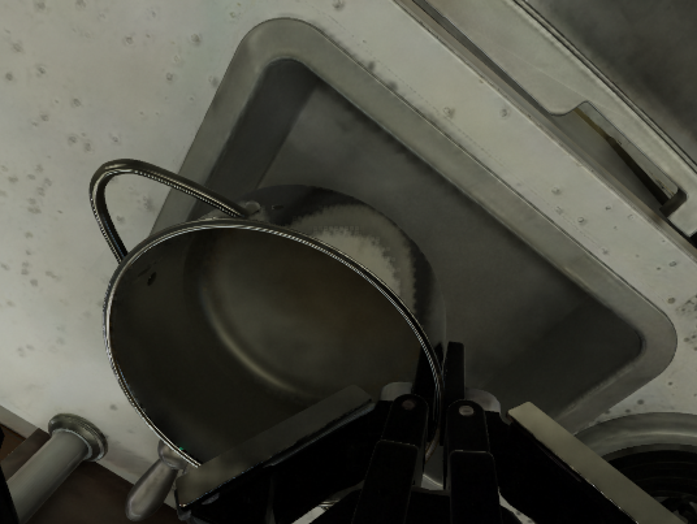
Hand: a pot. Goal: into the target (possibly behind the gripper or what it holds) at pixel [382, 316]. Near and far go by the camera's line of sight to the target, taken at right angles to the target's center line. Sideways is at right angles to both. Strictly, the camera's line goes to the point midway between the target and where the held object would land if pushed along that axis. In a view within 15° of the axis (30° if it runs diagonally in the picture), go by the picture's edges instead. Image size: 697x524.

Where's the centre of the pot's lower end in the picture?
(320, 304)
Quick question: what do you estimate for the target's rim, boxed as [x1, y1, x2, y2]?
[150, 42, 655, 492]
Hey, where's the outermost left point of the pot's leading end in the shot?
(217, 254)
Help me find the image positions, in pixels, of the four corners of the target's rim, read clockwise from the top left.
(276, 42), (655, 346), (451, 492), (150, 290)
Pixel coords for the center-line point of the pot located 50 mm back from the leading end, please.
(279, 368)
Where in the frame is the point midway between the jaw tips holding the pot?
(442, 358)
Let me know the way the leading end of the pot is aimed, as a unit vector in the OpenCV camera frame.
[0.21, -0.51, 0.84]
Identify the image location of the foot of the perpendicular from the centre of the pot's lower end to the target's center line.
(369, 352)
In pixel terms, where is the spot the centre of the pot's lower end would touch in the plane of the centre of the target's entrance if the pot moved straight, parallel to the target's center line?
(339, 272)
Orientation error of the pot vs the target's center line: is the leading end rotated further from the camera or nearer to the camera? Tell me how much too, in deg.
nearer, 1 deg
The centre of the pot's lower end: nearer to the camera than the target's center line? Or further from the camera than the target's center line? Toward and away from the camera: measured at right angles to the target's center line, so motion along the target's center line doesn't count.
nearer
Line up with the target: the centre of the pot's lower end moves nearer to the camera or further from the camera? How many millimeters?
further, 13 mm
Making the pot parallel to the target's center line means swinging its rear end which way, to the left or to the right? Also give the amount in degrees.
right, 1 deg
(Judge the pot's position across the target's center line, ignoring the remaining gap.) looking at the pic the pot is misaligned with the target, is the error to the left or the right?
to the left
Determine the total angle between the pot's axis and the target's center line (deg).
1 deg
